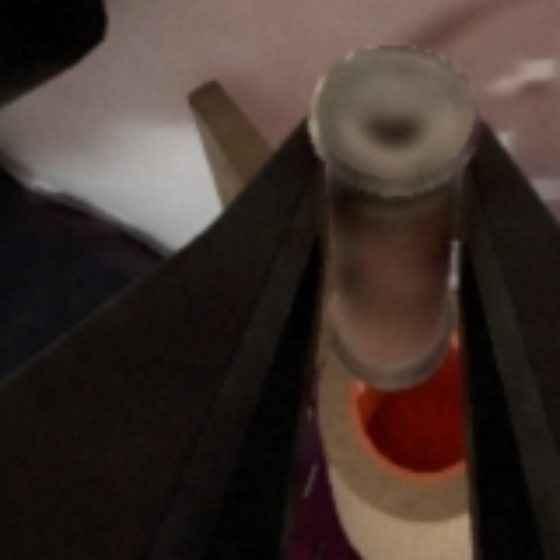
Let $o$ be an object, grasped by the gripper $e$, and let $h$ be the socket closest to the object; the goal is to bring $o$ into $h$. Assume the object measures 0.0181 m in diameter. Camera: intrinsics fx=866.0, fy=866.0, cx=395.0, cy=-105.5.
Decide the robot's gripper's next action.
Tilt the object's tail end 3° to the near side, pivoting on its leading end. Shift the object 5 mm right and 3 mm to the near side. Then push it straight in.

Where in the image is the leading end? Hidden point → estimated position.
[390, 323]

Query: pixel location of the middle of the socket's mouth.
[423, 394]

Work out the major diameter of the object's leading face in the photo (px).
129 px

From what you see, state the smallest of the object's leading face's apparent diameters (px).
124 px

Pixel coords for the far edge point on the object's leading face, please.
[392, 262]

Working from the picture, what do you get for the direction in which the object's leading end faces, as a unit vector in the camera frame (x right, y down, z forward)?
[-0.01, 0.76, 0.65]

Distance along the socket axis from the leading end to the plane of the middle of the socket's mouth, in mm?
23 mm

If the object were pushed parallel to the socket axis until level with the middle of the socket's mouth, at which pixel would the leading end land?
[391, 376]
